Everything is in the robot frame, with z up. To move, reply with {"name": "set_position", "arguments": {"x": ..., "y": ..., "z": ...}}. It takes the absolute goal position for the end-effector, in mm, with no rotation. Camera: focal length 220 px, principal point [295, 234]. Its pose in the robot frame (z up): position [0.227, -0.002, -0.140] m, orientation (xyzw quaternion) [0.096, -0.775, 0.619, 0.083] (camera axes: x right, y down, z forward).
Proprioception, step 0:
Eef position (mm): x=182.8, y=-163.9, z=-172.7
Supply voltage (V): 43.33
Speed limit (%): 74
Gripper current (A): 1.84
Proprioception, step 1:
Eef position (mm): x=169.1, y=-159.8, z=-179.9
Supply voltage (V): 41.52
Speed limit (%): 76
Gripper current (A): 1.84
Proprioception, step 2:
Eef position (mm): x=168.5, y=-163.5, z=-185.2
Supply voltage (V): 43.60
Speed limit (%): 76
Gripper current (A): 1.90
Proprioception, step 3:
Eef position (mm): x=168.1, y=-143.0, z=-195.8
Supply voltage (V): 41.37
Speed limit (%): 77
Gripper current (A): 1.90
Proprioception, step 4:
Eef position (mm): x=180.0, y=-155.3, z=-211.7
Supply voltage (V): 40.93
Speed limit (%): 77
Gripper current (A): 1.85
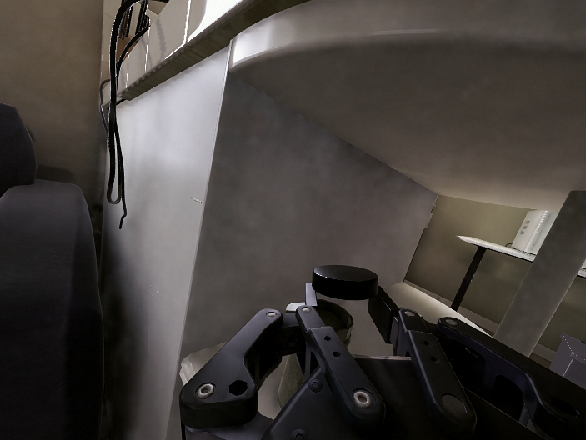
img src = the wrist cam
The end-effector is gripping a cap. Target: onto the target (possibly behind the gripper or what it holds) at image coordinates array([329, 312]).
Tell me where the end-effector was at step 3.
x=168.1, y=-143.0, z=-195.8
